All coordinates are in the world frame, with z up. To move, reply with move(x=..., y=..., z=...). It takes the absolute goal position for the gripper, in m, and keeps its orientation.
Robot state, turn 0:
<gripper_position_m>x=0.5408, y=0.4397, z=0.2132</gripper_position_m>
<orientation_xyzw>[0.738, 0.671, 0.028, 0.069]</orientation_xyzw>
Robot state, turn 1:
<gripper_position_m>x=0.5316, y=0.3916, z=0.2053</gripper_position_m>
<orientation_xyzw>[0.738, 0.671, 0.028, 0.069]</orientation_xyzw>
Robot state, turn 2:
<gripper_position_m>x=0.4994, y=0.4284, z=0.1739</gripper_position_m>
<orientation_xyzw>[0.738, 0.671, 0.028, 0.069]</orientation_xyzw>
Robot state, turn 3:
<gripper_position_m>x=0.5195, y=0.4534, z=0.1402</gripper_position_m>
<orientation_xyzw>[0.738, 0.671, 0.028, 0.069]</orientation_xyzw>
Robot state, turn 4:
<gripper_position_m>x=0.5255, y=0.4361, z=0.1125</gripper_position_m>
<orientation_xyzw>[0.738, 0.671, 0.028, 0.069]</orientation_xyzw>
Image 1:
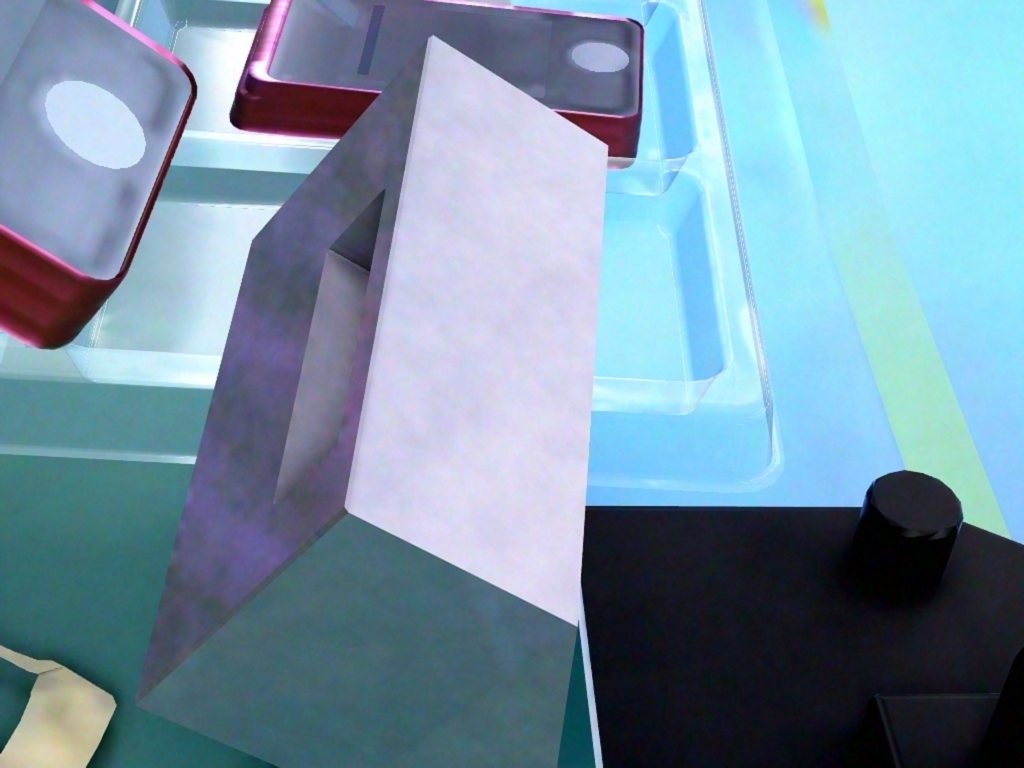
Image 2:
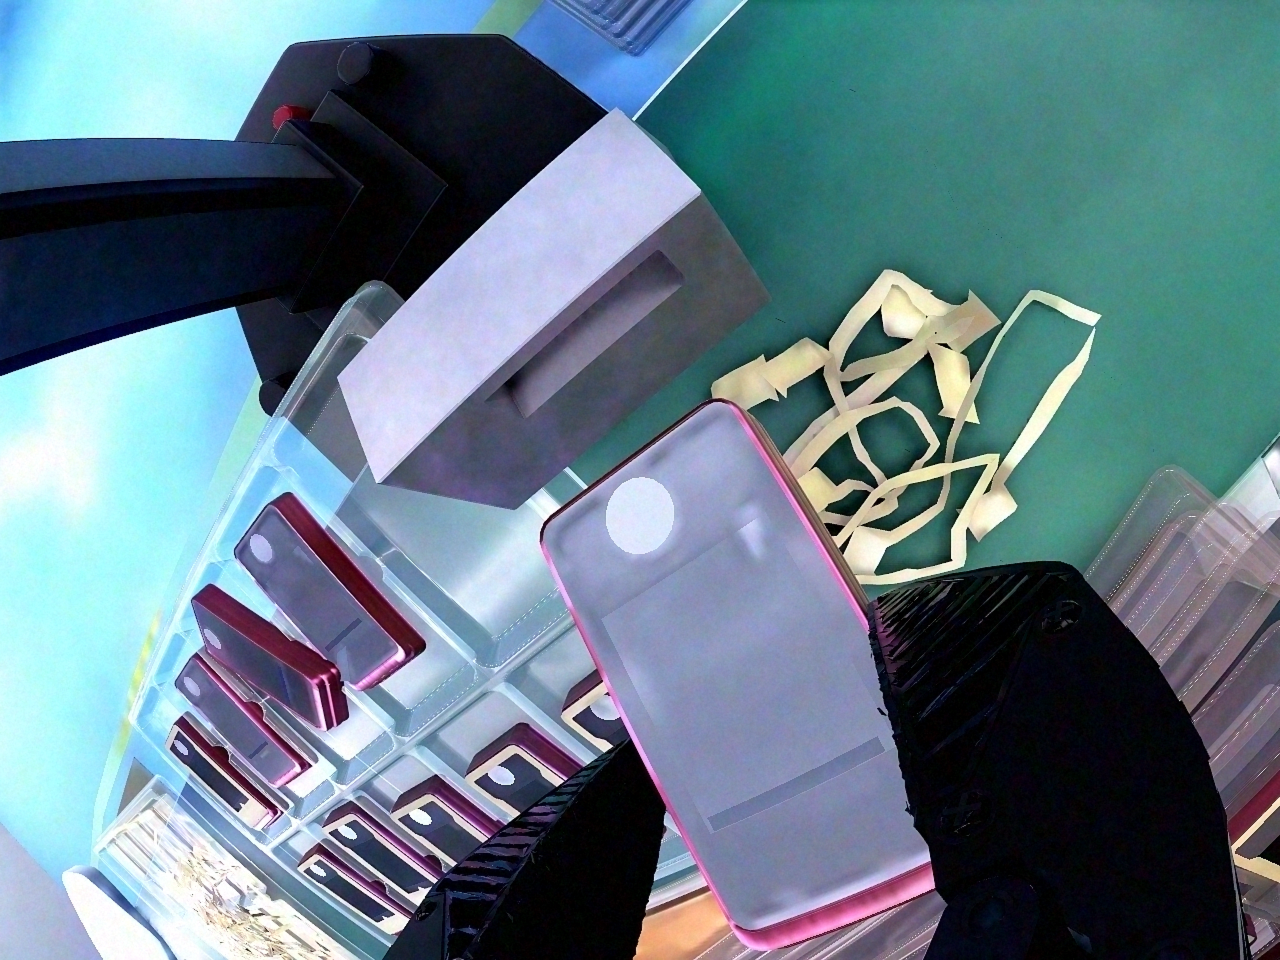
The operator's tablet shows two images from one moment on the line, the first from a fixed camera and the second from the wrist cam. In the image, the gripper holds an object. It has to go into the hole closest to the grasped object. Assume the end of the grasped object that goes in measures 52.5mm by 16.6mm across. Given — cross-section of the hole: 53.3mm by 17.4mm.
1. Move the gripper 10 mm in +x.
move(x=0.5355, y=0.4361, z=0.1125)
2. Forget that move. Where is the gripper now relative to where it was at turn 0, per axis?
x=-0.0153, y=-0.0036, z=-0.1007
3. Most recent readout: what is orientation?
[0.738, 0.671, 0.028, 0.069]
